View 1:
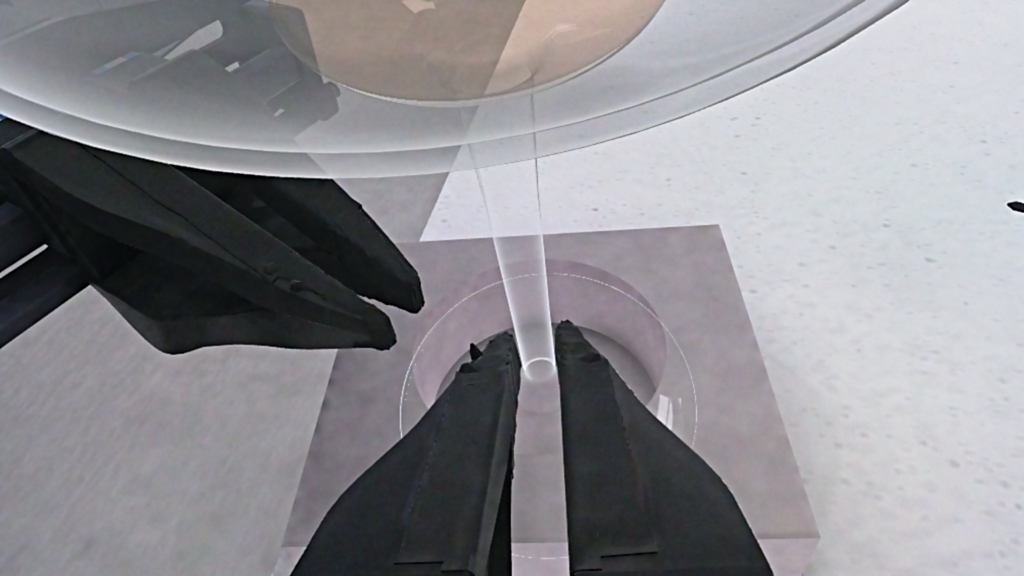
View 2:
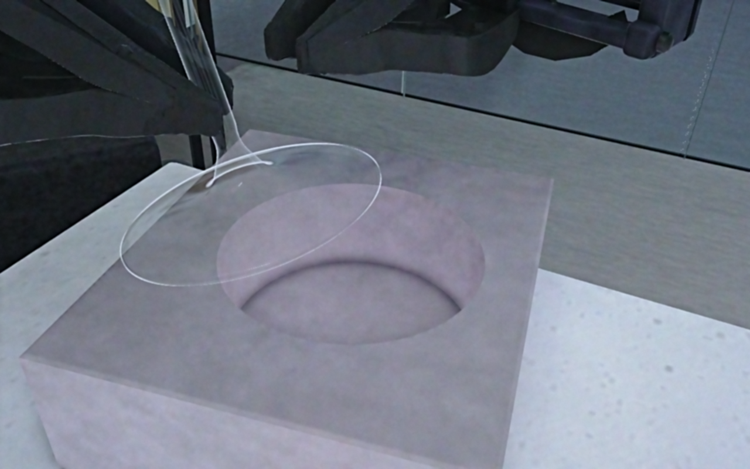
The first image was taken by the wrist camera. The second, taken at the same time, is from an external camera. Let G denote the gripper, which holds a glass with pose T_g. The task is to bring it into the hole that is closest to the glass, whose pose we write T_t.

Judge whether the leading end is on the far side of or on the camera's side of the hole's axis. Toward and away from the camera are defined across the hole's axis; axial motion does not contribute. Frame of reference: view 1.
Camera's side
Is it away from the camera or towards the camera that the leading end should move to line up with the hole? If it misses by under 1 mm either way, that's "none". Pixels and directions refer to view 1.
Away
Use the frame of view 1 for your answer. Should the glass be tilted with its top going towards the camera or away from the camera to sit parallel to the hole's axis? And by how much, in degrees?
16 degrees away
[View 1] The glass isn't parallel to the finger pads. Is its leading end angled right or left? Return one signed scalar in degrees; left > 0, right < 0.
1
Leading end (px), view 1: (545, 402)
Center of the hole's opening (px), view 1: (537, 343)
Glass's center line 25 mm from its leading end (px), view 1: (540, 365)
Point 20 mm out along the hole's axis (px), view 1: (532, 298)
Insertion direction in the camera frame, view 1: [0.10, 0.71, 0.69]
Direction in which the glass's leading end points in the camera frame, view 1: [0.09, 0.50, 0.86]
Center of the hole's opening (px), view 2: (351, 251)
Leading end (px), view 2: (253, 209)
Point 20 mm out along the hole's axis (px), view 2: (352, 193)
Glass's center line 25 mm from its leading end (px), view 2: (223, 132)
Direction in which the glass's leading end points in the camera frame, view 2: [0.24, 0.83, 0.50]
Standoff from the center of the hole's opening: 10.2 mm
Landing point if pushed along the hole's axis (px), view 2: (255, 238)
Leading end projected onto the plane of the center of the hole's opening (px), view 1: (547, 424)
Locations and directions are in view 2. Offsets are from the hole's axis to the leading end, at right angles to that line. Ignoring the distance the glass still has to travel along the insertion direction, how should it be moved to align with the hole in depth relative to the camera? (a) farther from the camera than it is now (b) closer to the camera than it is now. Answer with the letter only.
b
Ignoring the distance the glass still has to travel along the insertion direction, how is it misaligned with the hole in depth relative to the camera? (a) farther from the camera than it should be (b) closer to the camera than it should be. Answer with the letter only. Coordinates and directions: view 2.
a
